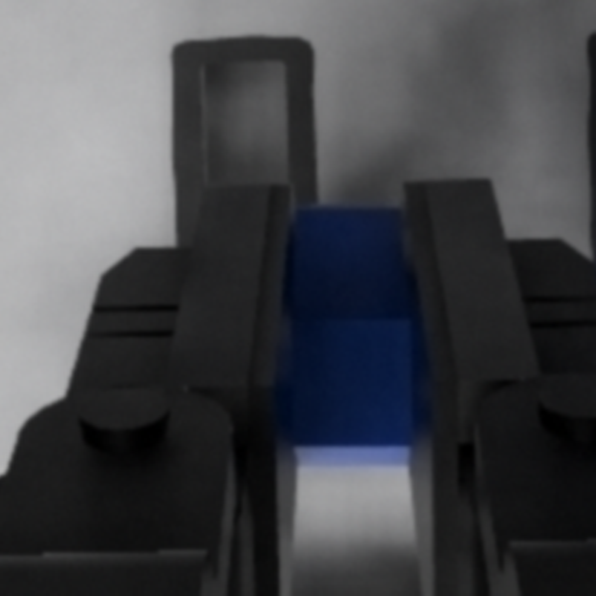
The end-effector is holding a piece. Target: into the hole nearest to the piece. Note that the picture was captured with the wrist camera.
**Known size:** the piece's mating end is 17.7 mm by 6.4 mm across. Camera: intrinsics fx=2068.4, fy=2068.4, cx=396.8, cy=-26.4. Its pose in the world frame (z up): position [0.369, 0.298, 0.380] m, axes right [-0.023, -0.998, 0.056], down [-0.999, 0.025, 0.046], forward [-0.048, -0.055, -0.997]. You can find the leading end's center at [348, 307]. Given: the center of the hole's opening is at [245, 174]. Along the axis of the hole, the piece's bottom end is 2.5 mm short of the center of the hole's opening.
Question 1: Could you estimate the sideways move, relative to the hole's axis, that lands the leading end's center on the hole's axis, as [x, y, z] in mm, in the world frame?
[11.3, 8.4, 0.0]
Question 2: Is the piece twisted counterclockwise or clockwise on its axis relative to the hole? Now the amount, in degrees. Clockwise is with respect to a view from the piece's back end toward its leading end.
Clockwise, 1 degree
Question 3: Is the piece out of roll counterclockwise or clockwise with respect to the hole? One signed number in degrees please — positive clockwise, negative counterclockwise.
1
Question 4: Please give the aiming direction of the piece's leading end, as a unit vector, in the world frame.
[0.00, -0.02, -1.00]
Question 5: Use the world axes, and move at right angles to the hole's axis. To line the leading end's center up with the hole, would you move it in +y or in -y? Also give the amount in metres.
+y, 0.008 m
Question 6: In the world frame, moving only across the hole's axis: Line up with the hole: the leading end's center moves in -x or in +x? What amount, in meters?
+x, 0.011 m
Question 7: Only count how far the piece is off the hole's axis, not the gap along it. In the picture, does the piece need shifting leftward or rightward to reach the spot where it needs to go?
It needs shifting leftward.
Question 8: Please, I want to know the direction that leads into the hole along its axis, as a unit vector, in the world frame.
[0.00, 0.00, -1.00]
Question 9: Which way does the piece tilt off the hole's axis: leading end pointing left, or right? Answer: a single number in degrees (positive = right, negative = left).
1
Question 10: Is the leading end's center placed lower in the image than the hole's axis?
Yes
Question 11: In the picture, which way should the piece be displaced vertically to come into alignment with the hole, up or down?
Up
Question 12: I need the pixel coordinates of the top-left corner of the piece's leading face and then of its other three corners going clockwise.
[310, 203], [386, 203], [385, 410], [310, 410]
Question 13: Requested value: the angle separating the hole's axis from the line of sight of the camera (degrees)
8 degrees
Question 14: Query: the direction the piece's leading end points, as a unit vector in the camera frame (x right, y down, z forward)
[-0.03, -0.05, 1.00]
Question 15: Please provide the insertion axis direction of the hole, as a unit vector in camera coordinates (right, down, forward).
[-0.06, -0.05, 1.00]
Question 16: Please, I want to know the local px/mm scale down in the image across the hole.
11.6
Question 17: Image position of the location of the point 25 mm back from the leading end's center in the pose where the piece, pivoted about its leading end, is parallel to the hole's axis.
[359, 378]
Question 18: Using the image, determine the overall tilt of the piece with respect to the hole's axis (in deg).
1 degree
